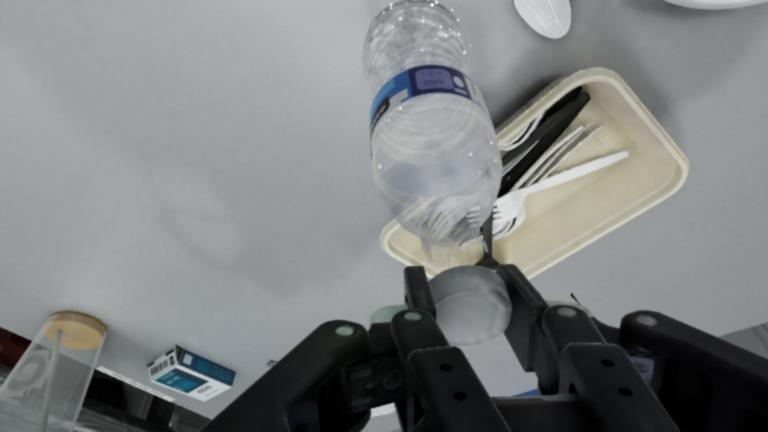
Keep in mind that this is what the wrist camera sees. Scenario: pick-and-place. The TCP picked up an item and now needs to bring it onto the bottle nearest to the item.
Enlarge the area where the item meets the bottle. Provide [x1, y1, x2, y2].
[410, 160, 590, 340]
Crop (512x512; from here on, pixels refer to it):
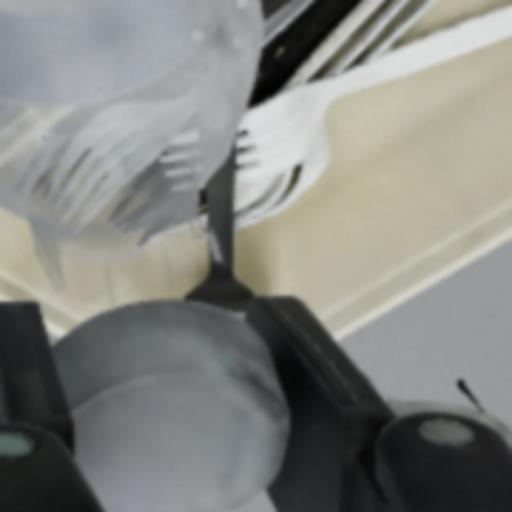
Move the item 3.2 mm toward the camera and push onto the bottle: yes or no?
No. That move goes the wrong way. Swing the item's back end 5° away from the camera, pivoting on its leading end. Move the item 3.2 mm away from the camera. Then slide it straight on.
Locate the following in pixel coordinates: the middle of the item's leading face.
(150, 379)
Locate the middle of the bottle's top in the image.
(122, 251)
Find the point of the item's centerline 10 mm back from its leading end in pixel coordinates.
(165, 444)
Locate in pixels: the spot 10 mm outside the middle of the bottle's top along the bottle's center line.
(133, 307)
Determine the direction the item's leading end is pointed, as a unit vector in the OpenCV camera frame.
[-0.04, -0.63, 0.78]
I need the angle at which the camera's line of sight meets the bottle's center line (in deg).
49°
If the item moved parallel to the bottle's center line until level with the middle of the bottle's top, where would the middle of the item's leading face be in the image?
(121, 236)
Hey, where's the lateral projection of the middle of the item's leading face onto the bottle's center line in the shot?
(151, 395)
